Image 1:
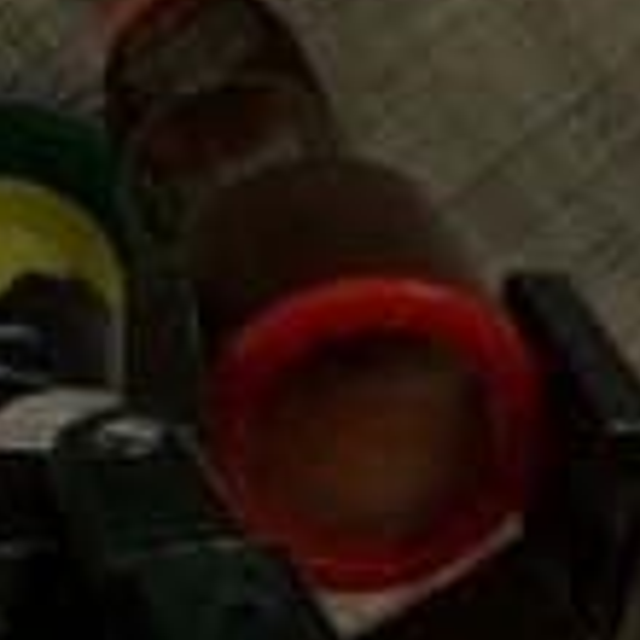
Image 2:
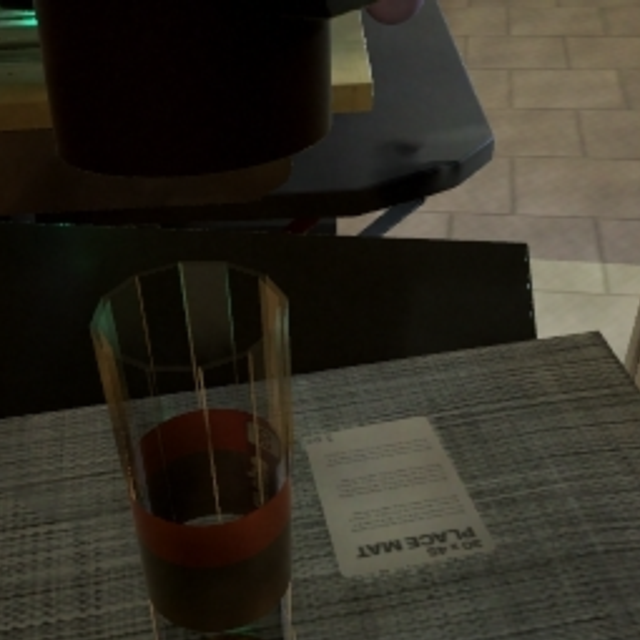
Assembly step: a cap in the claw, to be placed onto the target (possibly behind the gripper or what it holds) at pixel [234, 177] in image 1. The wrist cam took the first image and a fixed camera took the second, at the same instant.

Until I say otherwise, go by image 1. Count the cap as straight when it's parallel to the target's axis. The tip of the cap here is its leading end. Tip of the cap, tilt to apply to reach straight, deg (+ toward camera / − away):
8°
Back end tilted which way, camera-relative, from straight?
Toward the camera.
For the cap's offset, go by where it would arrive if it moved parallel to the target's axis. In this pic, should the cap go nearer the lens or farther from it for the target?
Nearer
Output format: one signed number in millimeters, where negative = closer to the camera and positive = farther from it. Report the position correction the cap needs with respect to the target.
-3
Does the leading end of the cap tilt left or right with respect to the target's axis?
right
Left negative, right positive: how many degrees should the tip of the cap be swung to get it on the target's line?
-2°
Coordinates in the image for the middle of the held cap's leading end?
(317, 301)
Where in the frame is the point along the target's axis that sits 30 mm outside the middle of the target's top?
(268, 288)
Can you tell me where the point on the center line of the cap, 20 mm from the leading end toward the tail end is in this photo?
(338, 378)
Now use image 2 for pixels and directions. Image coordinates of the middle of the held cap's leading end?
(194, 134)
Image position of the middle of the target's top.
(188, 311)
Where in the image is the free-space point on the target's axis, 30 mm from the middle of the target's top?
(165, 140)
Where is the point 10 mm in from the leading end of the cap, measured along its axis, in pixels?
(186, 59)
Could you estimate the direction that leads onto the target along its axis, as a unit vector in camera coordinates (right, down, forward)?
[0.06, 0.76, 0.64]
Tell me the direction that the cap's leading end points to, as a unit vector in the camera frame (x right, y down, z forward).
[0.07, 0.84, 0.53]
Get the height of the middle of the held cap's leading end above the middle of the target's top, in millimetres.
32
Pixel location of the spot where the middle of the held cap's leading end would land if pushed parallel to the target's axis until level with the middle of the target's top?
(215, 322)
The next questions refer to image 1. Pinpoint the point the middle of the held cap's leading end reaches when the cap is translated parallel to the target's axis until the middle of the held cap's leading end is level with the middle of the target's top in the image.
(274, 182)
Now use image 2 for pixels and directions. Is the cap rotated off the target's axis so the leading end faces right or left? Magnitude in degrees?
0°
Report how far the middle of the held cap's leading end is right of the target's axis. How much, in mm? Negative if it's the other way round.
+4
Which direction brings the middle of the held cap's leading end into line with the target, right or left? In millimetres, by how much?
4 mm left
